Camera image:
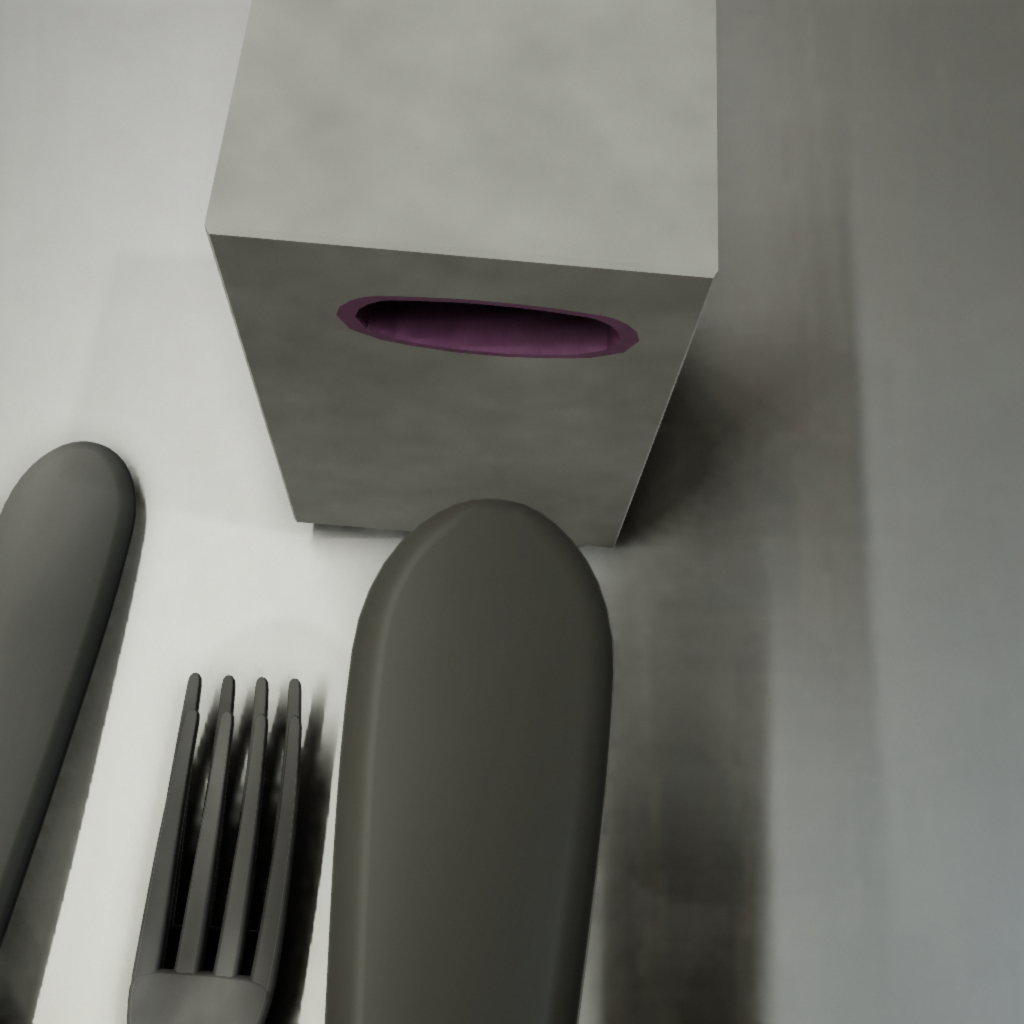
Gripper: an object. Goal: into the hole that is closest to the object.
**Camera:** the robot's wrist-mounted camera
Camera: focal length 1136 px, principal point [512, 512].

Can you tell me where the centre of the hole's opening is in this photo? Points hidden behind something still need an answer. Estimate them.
[488, 329]
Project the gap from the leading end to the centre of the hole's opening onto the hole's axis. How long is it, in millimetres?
14.4 mm
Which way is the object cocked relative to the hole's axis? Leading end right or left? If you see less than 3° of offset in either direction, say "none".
none
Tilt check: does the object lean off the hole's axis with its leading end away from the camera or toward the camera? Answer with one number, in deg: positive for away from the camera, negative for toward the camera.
0
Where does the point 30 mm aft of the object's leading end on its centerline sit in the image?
[459, 889]
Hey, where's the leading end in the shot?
[499, 500]
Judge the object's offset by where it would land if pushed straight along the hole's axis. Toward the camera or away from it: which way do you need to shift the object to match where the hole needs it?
Toward
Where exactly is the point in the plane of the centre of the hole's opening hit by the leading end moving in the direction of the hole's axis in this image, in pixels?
[511, 347]
